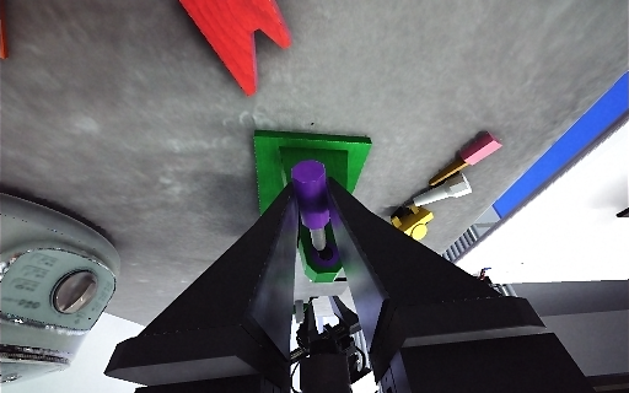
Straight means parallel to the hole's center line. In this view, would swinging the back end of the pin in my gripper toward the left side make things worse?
Yes
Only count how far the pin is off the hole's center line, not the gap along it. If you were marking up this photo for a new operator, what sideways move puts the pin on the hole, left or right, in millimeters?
Right, 4.4 mm
